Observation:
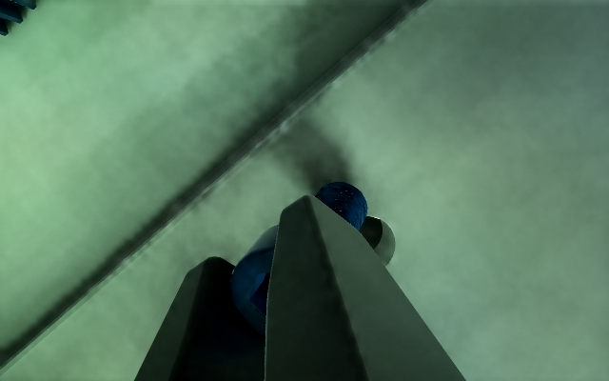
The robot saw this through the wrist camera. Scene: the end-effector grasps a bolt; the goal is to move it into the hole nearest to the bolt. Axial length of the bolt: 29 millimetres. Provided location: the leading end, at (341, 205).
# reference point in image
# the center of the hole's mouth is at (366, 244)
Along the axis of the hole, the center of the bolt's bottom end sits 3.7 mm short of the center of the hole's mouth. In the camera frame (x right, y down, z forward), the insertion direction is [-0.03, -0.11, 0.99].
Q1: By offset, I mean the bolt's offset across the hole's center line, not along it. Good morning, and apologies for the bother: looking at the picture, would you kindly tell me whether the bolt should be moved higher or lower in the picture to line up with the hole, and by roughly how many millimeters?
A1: Lower, by 6.7 mm
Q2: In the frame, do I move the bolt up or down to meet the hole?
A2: down
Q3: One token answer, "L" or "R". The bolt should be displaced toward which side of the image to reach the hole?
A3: R
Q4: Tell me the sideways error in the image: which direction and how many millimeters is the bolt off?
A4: Left, 4.3 mm
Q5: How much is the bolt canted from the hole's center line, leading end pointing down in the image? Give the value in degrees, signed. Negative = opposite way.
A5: -15.4
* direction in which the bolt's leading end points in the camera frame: [0.30, -0.36, 0.88]
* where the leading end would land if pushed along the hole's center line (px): (339, 202)
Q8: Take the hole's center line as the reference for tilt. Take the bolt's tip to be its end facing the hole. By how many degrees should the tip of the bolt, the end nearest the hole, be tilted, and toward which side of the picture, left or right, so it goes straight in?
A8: 19.0° to the left
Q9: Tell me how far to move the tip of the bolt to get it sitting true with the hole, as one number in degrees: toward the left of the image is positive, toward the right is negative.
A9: 19.0°
